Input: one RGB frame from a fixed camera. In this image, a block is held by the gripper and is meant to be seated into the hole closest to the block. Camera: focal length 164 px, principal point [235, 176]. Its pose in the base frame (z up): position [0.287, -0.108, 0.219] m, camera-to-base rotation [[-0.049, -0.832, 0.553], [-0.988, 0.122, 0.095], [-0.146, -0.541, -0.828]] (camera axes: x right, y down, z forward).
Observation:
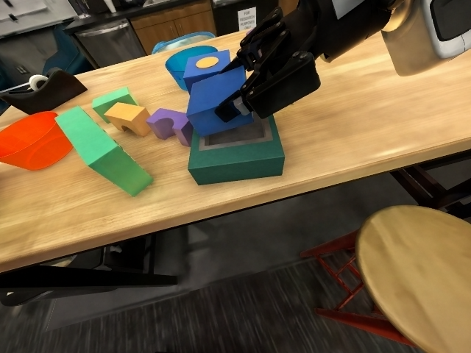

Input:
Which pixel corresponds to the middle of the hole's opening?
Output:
[233, 121]
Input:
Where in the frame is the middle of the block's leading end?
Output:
[226, 113]
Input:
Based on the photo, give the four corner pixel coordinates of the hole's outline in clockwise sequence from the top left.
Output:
[206, 109], [258, 100], [266, 137], [204, 146]
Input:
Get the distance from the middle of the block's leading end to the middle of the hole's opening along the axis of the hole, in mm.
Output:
6.6 mm
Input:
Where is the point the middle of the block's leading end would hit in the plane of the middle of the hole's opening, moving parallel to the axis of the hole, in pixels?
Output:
[226, 116]
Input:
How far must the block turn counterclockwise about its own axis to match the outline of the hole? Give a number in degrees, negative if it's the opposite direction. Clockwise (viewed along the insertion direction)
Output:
1
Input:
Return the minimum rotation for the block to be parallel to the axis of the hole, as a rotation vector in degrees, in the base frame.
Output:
[10, 0, 0]
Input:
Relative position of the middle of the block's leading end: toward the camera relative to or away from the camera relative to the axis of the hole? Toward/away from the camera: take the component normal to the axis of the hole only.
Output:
away
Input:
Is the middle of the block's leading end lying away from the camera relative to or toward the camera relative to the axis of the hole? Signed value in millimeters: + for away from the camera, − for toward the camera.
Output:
14.1
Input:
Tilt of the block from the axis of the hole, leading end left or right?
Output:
right
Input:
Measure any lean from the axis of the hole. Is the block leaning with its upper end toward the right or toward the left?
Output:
Its upper end is leaning toward the left.
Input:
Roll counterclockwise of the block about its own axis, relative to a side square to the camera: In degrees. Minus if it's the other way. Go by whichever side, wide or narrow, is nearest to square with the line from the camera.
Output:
-14
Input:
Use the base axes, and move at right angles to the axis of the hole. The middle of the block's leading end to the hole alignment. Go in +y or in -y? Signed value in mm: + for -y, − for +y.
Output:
9.3
